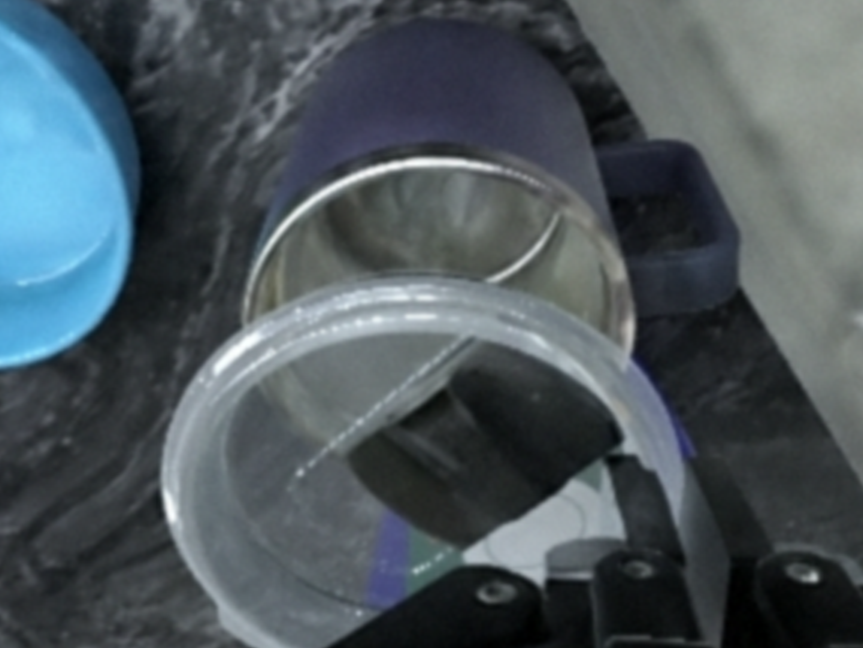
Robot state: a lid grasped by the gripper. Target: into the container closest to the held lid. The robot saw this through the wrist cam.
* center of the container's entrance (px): (437, 343)
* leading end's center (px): (425, 458)
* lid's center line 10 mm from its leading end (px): (423, 494)
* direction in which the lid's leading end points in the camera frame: [0.01, -0.60, 0.80]
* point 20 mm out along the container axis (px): (436, 395)
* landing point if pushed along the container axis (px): (431, 310)

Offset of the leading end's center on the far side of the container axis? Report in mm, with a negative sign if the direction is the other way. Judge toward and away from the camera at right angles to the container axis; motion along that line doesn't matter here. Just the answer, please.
-9

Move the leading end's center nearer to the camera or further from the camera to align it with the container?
further

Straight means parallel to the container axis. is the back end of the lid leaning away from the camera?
no

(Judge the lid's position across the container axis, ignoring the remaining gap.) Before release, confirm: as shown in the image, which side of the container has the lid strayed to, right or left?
Left

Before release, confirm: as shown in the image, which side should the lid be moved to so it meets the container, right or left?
Right
